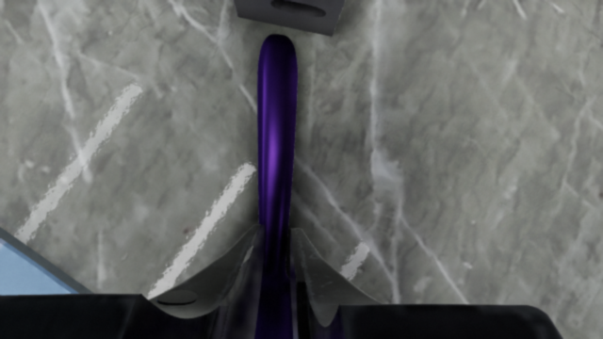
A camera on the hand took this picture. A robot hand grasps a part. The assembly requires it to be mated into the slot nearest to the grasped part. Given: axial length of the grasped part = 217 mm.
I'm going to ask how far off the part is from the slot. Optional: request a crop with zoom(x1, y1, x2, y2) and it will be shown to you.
zoom(190, 0, 390, 200)
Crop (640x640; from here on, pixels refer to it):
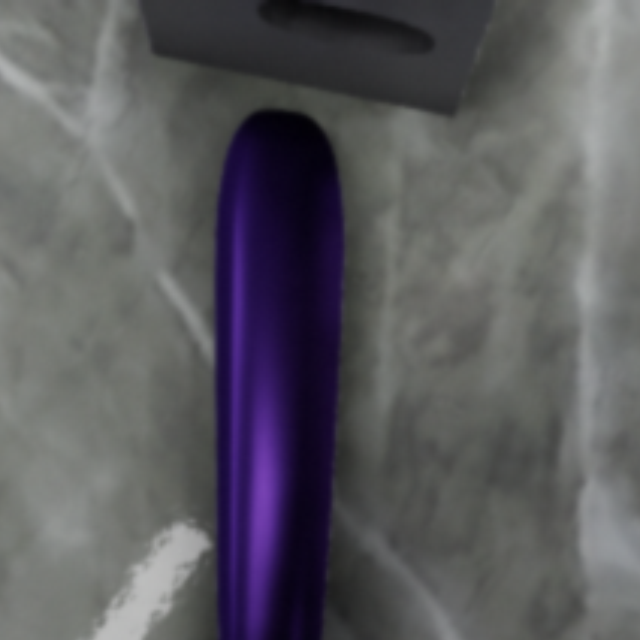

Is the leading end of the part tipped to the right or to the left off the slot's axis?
Left

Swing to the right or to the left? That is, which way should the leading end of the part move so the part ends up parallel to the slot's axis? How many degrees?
Right, 9°
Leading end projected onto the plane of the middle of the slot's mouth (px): (290, 59)
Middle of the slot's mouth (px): (346, 28)
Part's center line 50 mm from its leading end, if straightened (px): (213, 474)
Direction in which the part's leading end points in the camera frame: [0.03, -1.00, 0.01]
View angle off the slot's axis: 64°
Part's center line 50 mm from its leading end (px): (271, 481)

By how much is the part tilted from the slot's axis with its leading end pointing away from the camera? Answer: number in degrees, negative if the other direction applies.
0

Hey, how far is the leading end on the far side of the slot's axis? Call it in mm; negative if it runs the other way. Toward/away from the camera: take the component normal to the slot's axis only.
+12.2

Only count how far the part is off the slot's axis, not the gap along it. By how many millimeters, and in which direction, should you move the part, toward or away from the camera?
12.2 mm toward the camera
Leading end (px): (281, 112)
